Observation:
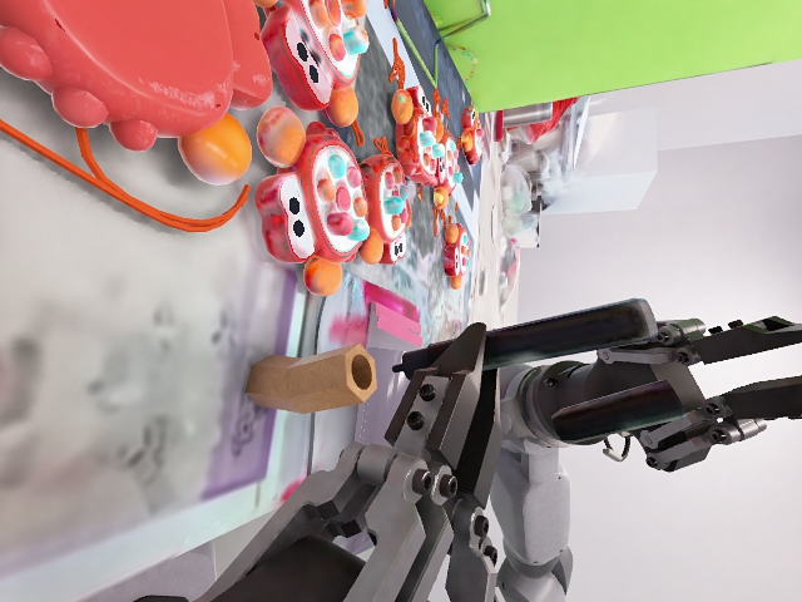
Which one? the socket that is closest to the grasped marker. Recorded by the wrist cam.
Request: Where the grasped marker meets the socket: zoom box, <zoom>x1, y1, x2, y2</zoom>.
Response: <zoom>310, 280, 580, 550</zoom>
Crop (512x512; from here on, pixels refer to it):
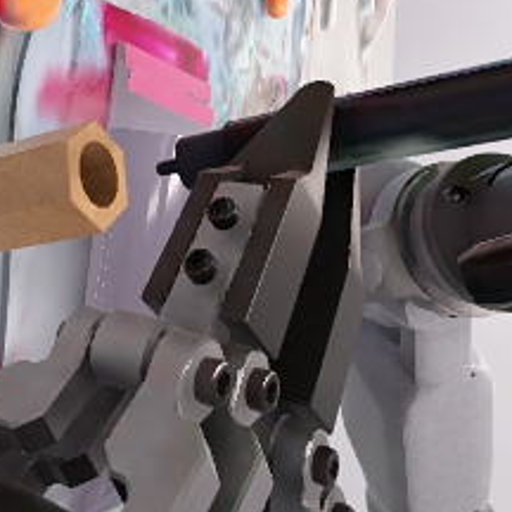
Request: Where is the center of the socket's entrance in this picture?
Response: [99, 174]
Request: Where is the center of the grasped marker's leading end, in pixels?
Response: [156, 170]
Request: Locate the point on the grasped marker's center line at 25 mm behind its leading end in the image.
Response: [251, 150]
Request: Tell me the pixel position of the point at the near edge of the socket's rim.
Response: [79, 178]
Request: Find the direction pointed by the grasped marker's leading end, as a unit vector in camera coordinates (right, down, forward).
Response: [-0.87, 0.26, 0.41]
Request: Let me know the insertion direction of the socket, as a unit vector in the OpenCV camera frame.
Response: [-0.87, 0.27, 0.41]
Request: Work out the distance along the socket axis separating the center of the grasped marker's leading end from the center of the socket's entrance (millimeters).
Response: 23.4
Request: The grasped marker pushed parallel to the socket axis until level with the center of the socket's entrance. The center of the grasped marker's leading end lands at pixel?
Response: [78, 187]
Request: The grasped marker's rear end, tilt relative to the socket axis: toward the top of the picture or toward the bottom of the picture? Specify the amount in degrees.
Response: 1° down
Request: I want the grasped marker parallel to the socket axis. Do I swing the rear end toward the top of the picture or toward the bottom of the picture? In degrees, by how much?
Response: 1° up
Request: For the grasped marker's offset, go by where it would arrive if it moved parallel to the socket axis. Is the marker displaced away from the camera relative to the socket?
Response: No
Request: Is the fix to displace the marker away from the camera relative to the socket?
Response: Yes
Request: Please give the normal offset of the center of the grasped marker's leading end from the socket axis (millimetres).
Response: 10.9
